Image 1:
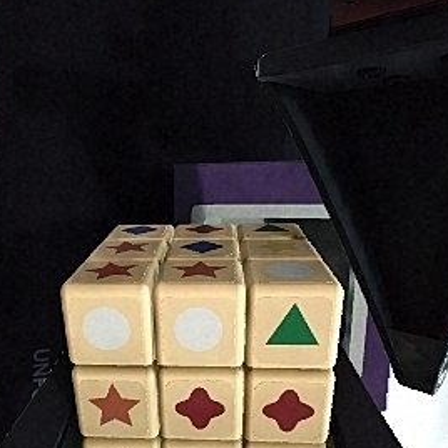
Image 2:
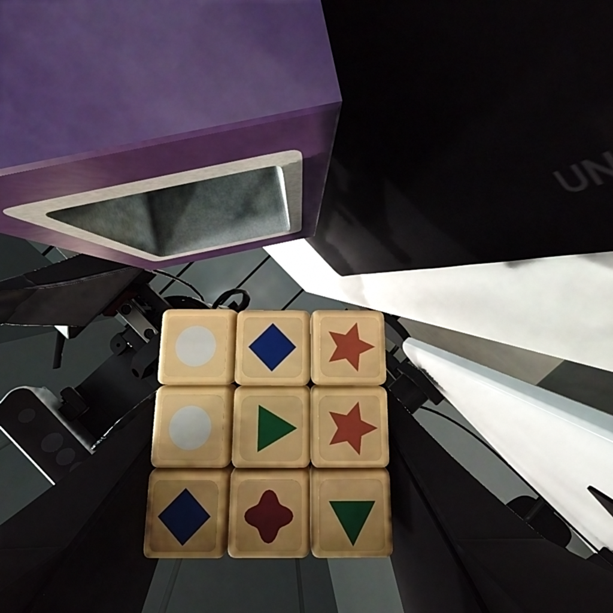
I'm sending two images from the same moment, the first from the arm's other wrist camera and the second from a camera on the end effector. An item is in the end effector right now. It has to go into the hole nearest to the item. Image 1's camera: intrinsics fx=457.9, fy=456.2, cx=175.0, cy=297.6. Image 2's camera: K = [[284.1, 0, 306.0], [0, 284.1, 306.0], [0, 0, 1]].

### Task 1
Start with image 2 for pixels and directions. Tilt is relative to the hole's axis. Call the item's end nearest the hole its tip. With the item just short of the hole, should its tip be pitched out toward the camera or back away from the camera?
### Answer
Out toward the camera
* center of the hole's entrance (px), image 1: (275, 292)
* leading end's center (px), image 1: (206, 306)
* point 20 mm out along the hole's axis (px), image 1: (269, 304)
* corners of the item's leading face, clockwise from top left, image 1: (116, 223), (298, 221), (286, 380), (128, 377)
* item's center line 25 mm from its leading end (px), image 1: (203, 340)
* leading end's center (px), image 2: (281, 319)
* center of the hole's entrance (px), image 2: (203, 224)
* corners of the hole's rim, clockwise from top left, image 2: (37, 213), (281, 163), (290, 230), (160, 257)
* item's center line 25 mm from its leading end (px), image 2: (280, 392)
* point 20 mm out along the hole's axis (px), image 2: (215, 281)
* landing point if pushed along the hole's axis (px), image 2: (258, 215)
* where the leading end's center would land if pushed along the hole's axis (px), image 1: (227, 284)
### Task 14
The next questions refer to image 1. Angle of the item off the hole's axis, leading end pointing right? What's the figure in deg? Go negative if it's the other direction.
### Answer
-12
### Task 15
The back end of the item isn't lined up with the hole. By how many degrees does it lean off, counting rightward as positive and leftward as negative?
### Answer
+12°
